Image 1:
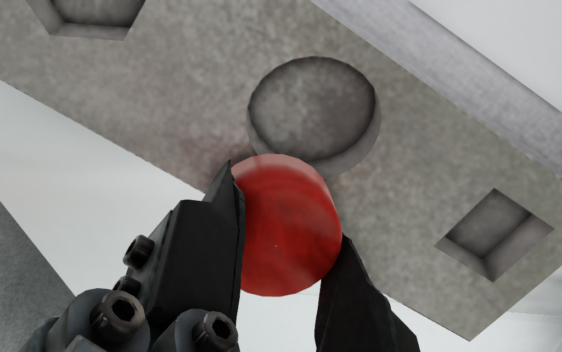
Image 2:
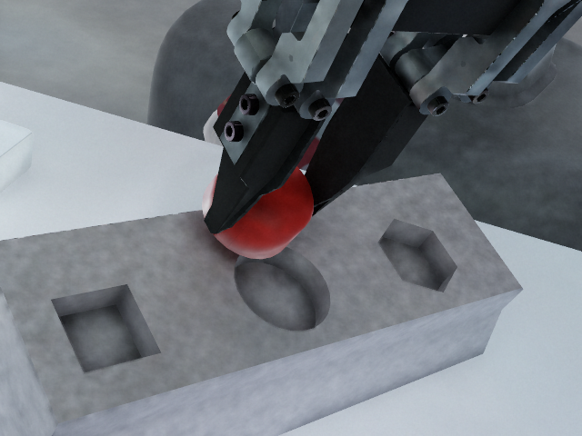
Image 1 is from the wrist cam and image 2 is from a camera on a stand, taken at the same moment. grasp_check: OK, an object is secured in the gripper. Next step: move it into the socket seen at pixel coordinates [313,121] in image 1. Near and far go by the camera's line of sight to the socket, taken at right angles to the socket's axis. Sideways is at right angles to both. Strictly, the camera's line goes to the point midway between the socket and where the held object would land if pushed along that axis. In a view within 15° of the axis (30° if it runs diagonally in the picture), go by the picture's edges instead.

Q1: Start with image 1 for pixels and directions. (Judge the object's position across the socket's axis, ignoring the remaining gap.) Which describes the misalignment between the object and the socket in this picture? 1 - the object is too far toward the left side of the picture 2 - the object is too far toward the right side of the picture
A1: 1

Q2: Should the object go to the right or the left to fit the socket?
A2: It should go to the right.

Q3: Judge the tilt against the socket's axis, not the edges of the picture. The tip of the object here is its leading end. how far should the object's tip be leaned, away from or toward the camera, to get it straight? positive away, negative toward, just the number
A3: -6°

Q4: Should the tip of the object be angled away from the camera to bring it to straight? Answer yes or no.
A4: no

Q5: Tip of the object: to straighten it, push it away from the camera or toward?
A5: Toward

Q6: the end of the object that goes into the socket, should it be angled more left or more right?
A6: right

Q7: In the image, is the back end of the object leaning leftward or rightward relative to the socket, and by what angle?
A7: Rightward, 5°

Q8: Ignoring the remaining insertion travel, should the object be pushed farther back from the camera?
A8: No.

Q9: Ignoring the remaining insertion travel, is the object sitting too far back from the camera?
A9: Yes.

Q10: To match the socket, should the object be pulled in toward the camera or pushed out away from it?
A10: Pulled in
